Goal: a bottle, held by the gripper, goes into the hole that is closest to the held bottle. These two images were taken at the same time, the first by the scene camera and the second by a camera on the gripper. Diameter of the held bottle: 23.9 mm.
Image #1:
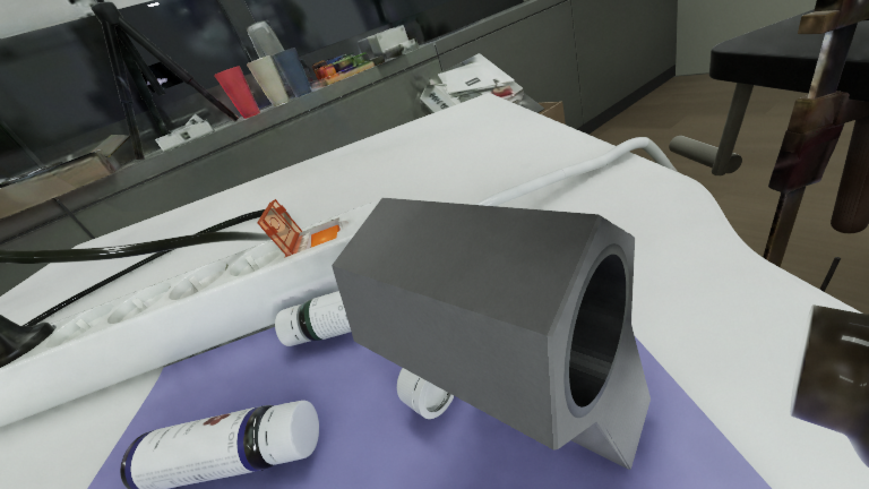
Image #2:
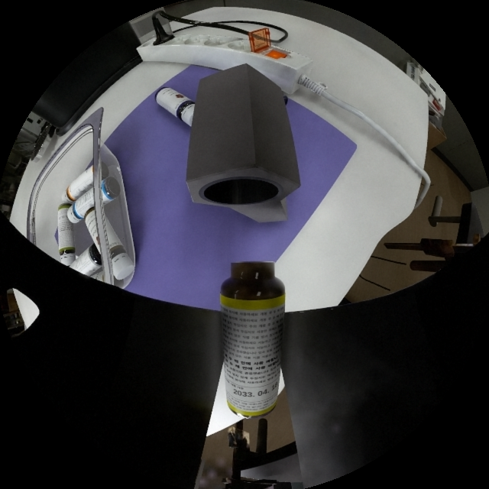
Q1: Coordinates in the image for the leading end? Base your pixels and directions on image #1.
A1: [801, 359]

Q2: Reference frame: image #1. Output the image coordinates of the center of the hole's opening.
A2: [601, 329]

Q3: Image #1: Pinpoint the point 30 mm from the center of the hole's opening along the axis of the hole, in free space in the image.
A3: [837, 396]

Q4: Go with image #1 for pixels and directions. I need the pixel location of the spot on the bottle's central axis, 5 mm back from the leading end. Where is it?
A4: [855, 373]

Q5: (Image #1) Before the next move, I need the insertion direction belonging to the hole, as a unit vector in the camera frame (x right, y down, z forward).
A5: [-0.73, -0.14, 0.67]

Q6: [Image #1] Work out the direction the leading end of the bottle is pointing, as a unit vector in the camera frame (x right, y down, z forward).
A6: [-0.71, -0.15, 0.69]

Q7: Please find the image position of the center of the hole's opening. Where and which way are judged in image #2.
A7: [241, 193]

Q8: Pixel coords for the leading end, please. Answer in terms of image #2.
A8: [252, 262]

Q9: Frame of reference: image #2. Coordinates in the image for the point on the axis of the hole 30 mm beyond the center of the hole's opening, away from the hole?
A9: [244, 272]

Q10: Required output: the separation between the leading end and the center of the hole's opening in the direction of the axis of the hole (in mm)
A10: 26.3

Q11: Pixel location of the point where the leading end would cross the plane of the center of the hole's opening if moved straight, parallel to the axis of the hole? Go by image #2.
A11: [249, 192]

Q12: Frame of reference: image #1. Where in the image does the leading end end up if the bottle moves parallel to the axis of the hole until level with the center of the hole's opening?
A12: [606, 311]

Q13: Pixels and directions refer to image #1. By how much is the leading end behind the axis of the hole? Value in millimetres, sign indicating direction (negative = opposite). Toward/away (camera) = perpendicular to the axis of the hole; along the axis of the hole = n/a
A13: 0.8

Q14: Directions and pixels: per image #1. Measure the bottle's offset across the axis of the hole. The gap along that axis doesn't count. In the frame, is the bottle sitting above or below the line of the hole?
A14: Above

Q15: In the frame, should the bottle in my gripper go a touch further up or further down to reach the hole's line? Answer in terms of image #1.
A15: down

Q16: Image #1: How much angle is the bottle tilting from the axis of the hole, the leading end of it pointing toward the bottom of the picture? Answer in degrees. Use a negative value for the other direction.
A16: -1

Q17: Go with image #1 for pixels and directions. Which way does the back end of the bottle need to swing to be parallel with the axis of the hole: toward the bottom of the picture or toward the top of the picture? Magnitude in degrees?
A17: 1° up

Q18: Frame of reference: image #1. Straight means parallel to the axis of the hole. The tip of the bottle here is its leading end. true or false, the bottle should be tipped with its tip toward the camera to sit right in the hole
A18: true
